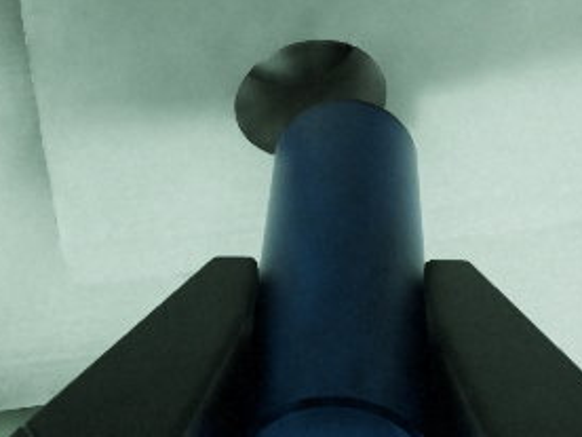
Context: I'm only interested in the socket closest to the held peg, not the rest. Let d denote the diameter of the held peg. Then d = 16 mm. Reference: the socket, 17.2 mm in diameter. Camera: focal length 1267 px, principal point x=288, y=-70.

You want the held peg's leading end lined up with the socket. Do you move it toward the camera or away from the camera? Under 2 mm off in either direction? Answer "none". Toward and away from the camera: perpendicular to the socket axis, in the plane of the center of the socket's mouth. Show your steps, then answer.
Leading end at x=346, y=160, socket at x=311, y=101
Gap along the axis ≈ 4.9 mm
Pushed straight in, it lands at x=337, y=131
Its miss has a component of 35.4 px away from the camera
Scale that way ≈ 6.57 px/mm
Offset = 35.4 / 6.57 = 5.4 mm
Answer: Toward
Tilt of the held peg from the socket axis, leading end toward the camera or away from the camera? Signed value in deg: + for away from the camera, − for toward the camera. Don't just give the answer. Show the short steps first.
Leading end at x=346, y=160
30 mm back along its center line: x=340, y=327
If it were straight, that would be at x=408, y=384
The difference has a component of 58.2 px toward the camera
At about 7.06 px/mm, that's 58.2 / 7.06 = 8.2 mm
Its back end leans asin(8.2 / 30) = 16° that way, so its leading end points away from the camera
Answer: 16
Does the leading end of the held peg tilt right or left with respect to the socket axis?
Right
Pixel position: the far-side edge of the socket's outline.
x=326, y=156
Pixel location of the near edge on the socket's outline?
x=295, y=43
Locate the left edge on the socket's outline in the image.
x=237, y=122
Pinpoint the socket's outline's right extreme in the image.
x=385, y=81
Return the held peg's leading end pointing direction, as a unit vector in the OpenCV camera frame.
[0.06, -0.33, 0.94]
